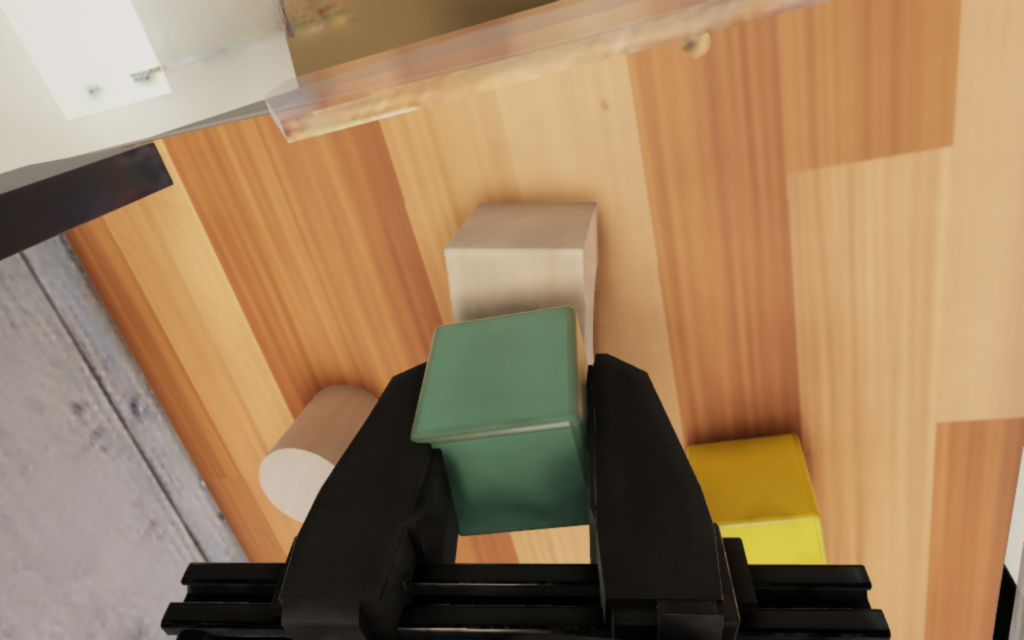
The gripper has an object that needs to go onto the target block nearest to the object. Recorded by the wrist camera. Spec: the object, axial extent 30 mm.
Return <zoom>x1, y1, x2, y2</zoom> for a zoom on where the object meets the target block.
<zoom>280, 130, 790, 640</zoom>
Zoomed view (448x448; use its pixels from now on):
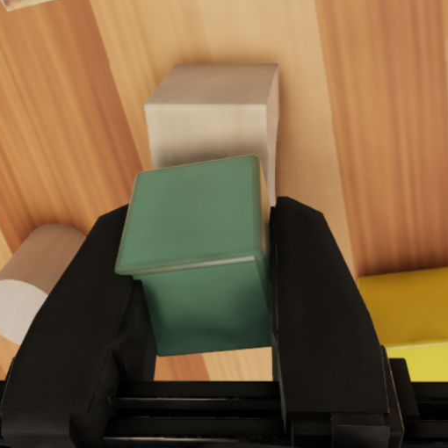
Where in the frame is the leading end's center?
(210, 206)
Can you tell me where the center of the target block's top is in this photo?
(212, 216)
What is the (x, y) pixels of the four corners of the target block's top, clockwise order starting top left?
(142, 103), (266, 104), (273, 313), (170, 304)
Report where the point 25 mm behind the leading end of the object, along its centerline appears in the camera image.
(204, 292)
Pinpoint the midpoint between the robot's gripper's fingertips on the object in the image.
(212, 235)
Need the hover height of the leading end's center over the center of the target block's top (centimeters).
0.84 cm
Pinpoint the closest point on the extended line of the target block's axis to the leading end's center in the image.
(205, 235)
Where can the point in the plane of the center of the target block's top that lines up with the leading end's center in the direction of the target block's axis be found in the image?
(216, 188)
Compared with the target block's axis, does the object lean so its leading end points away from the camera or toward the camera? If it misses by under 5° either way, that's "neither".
toward
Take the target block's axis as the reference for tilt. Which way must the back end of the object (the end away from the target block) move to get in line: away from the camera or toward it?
Toward it
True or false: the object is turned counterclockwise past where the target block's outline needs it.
True
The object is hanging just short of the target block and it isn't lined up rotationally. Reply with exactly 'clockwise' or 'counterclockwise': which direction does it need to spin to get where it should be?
clockwise
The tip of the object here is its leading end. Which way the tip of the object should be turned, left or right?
It should be turned to the right.
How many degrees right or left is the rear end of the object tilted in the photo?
11° right.
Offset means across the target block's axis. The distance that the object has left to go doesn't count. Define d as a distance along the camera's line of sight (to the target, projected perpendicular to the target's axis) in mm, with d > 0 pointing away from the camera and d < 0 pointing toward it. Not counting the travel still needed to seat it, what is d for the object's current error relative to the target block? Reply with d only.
-8.3
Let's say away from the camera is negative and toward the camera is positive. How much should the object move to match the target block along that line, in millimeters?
-8.3 mm
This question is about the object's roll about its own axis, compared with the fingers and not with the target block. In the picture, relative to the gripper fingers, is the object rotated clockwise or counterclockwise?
It's rotated counterclockwise.
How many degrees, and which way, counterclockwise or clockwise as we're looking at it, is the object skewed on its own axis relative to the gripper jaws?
9 degrees counterclockwise
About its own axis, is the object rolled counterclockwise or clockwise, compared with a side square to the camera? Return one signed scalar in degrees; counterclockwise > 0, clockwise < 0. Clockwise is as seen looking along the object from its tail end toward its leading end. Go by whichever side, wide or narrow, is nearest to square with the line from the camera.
16
